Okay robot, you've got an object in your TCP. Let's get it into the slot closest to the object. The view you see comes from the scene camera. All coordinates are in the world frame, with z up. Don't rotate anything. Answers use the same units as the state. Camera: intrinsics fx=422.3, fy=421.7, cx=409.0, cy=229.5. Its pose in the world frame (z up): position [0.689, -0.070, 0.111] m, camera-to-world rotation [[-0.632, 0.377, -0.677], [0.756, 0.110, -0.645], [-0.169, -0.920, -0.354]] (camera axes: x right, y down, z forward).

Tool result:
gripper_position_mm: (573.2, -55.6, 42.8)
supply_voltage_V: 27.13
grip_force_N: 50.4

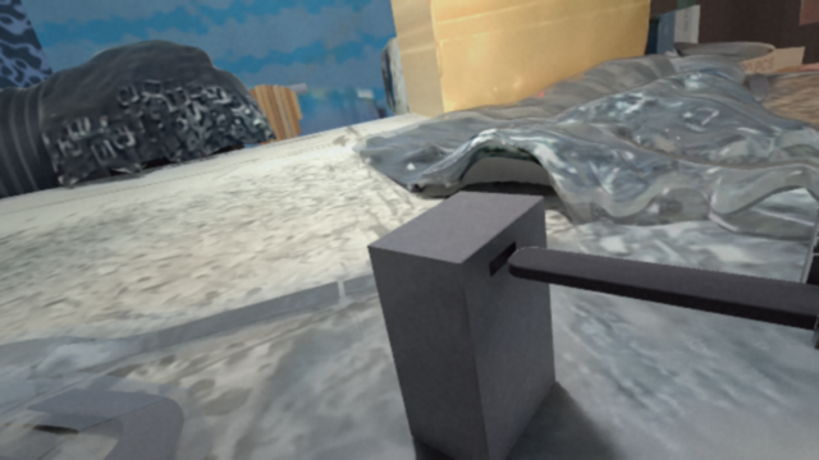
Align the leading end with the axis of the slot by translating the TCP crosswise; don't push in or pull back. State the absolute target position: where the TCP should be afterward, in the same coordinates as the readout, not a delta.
(573.0, -55.6, 42.5)
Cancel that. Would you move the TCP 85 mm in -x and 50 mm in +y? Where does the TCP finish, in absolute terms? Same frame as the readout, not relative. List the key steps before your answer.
Now at (573.2, -55.6, 42.8)
Move by (-85.0, 50.0, 0.0)
x: 573.2 - 85.0 = 488.2
y: -55.6 + 50.0 = -5.6
z: 42.8 + 0.0 = 42.8
Answer: (488.2, -5.6, 42.8)
